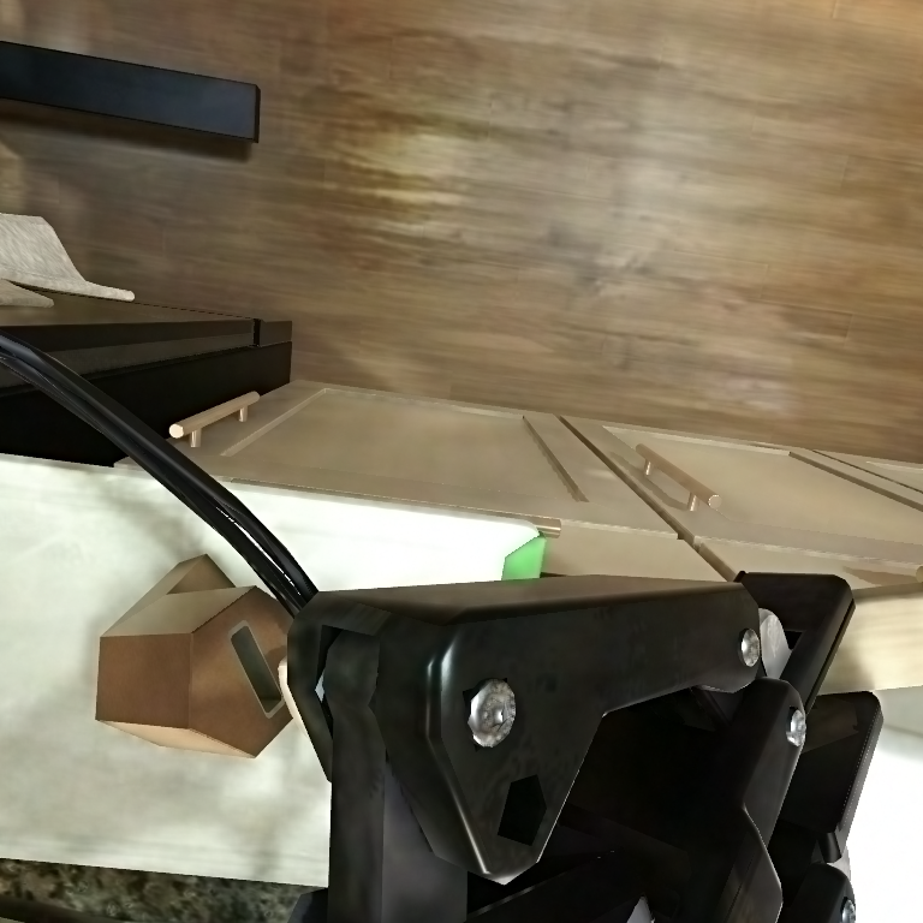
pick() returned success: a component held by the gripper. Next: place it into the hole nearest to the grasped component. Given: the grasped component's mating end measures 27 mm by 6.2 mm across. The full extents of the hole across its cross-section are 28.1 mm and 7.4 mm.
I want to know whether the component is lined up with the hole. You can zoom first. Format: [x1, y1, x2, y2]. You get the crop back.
[170, 590, 400, 820]
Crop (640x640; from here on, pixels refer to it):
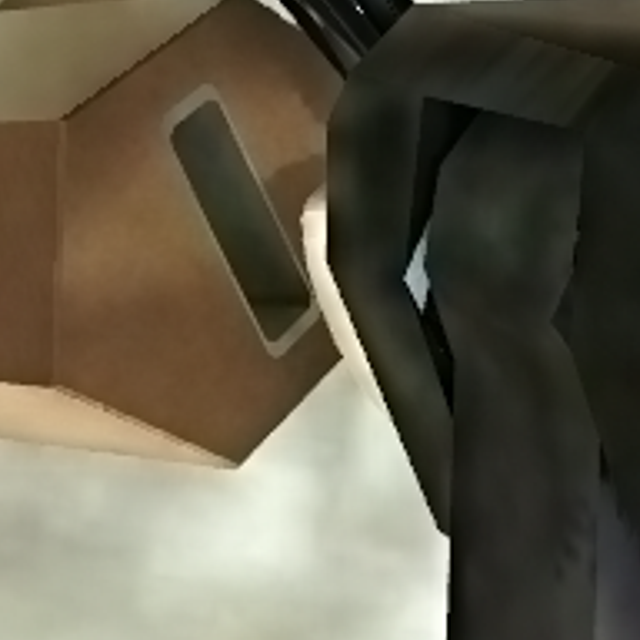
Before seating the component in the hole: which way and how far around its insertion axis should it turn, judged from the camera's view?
counterclockwise 4°
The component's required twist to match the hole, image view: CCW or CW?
CCW
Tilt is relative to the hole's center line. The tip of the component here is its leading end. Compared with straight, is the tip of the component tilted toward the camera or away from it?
The tip is tilted 8° toward the camera.
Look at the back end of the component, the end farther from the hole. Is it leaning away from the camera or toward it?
Away
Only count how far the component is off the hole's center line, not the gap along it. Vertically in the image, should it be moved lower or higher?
Higher
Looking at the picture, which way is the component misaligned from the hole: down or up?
Down
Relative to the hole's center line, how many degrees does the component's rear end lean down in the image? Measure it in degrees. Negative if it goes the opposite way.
-6
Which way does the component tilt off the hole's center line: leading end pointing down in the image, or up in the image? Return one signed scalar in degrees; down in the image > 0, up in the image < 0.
6
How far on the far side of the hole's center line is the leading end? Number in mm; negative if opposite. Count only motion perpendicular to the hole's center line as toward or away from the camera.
4
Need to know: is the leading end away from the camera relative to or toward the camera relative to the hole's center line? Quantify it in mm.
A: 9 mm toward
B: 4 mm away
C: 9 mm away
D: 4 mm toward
B
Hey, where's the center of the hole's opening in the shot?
(242, 221)
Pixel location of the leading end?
(335, 301)
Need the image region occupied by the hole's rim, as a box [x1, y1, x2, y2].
[171, 100, 310, 339]
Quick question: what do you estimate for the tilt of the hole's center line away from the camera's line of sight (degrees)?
38°
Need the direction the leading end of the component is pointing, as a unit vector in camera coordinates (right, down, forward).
[-0.90, 0.23, 0.38]
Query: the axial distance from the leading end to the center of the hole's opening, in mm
12 mm
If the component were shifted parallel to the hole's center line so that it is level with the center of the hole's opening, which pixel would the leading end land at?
(261, 298)
